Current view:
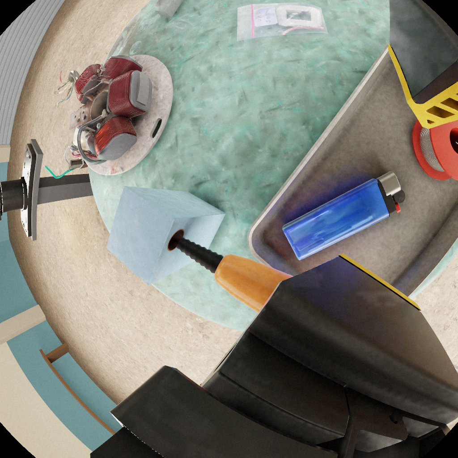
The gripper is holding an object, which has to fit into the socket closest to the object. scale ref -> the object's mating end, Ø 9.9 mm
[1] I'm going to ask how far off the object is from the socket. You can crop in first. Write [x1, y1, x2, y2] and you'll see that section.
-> [140, 180, 260, 300]
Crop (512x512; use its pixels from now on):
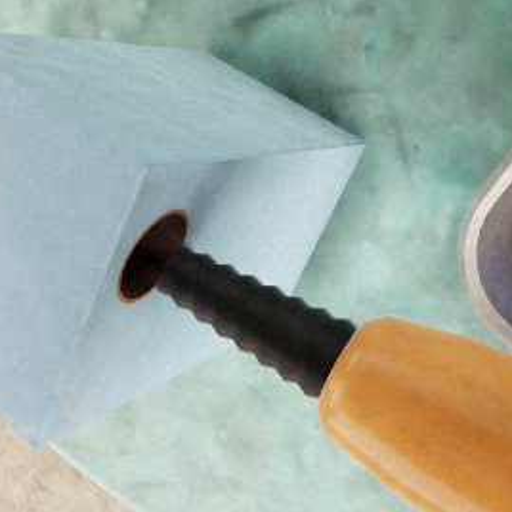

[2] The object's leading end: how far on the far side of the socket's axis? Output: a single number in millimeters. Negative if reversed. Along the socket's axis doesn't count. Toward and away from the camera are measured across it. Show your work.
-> Leading end at [170, 267], socket at [153, 257]
Gap along the axis ≈ 1.1 mm
Pushed straight in, it lands at [163, 262]
Its miss has a component of 11.5 px to the far side
Scale that way ≈ 3.39 px/mm
Offset = 11.5 / 3.39 = 3.4 mm
So: 3.4

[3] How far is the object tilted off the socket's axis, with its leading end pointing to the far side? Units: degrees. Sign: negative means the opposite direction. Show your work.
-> Leading end at [170, 267]
30 mm back along its center line: [395, 395]
If it were straight, that would be at [387, 408]
The difference has a component of 0.2 px to the far side
At about 0.89 px/mm, that's 0.2 / 0.89 = 0.2 mm
Its rear end leans asin(0.2 / 30) = 0° that way
So: 0

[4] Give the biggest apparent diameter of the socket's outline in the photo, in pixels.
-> 100 px

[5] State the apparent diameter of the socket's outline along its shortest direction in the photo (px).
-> 40 px

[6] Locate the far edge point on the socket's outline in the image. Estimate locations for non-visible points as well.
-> [169, 267]

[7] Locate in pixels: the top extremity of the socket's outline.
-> [181, 215]
